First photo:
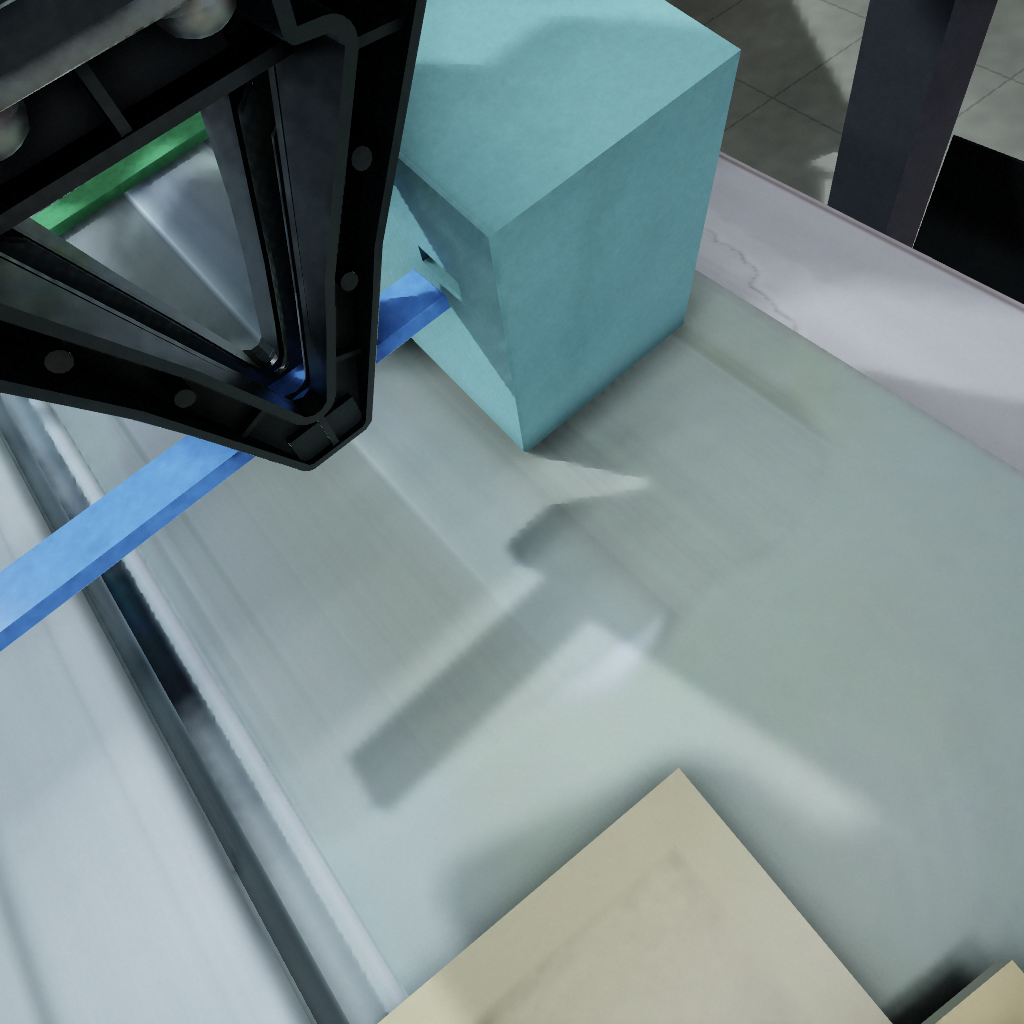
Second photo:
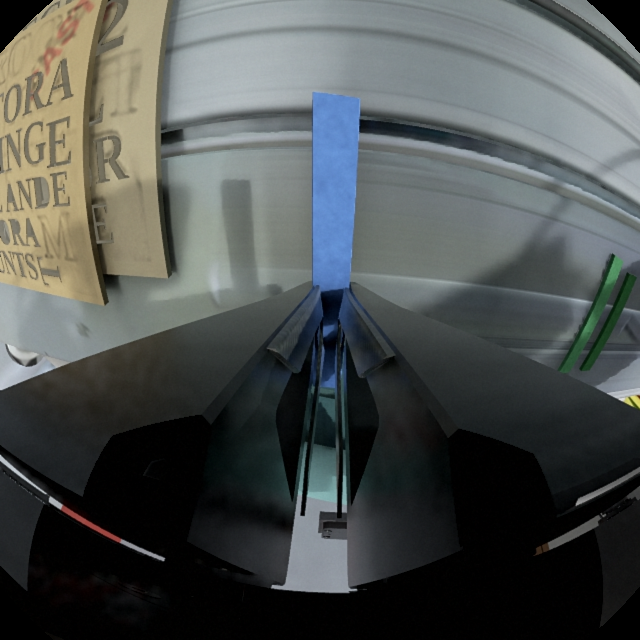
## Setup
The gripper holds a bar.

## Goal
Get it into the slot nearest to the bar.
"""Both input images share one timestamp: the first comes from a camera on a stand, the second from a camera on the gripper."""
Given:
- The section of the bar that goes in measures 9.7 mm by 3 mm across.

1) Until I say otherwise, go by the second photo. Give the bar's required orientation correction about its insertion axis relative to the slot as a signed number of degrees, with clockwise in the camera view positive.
10.5°
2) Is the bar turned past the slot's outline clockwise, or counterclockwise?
counterclockwise
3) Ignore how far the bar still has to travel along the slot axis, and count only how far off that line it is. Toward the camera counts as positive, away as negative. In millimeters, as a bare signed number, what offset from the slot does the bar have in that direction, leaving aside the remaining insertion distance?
-2.3
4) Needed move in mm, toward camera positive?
2.3 mm
